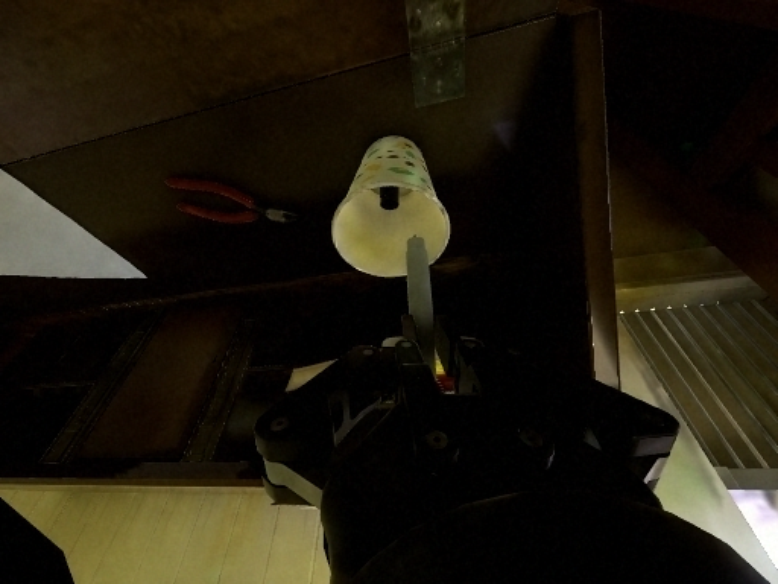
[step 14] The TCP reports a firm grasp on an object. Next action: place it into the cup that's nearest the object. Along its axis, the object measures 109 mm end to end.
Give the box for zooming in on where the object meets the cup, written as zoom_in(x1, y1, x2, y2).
zoom_in(250, 170, 530, 450)
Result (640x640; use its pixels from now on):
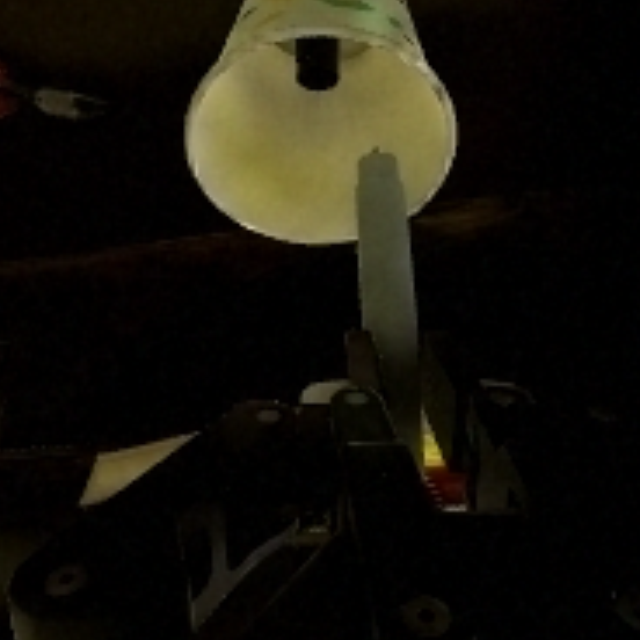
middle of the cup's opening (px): x=320, y=154
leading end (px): x=376, y=148
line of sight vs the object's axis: 54°
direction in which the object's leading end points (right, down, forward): [-0.02, -0.91, 0.41]
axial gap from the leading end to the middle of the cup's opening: 0.1 mm
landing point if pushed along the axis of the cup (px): x=376, y=148
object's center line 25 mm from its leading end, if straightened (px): x=379, y=201
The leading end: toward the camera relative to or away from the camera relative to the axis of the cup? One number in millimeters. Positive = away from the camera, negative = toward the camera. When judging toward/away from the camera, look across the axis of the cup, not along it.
-1.9
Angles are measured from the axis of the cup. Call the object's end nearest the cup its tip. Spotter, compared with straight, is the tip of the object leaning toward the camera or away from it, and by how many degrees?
Toward the camera, 14°
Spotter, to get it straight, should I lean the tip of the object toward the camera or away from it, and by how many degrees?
Away from the camera, 14°
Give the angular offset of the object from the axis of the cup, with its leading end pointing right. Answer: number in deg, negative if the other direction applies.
-1
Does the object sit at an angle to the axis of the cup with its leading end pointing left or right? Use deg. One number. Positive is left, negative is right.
1
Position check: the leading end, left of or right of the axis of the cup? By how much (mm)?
right, 18.3 mm
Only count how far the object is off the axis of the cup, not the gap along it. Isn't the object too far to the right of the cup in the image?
Yes
